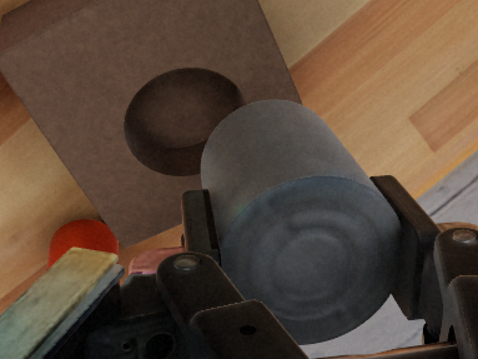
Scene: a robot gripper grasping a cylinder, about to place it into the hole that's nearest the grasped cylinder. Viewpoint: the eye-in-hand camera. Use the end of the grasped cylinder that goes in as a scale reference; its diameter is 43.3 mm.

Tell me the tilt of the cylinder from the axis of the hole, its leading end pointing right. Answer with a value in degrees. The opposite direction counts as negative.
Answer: +2

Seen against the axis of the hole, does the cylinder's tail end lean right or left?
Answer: left

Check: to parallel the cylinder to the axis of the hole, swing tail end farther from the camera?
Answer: yes

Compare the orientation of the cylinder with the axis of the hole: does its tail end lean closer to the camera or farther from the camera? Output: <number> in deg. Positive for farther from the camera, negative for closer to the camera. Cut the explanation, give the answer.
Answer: -15

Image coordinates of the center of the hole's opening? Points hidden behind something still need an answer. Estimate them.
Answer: (186, 124)

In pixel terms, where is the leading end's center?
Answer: (270, 167)

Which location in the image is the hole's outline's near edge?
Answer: (166, 72)

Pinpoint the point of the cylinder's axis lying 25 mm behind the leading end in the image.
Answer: (284, 200)

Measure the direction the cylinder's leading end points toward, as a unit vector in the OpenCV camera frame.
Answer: [0.01, -0.25, 0.97]

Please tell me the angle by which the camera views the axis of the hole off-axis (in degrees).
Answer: 32

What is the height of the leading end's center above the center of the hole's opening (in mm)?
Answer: 38.4

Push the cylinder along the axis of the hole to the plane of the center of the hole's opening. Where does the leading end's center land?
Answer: (243, 105)

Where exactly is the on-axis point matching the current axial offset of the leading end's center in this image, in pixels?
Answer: (205, 188)
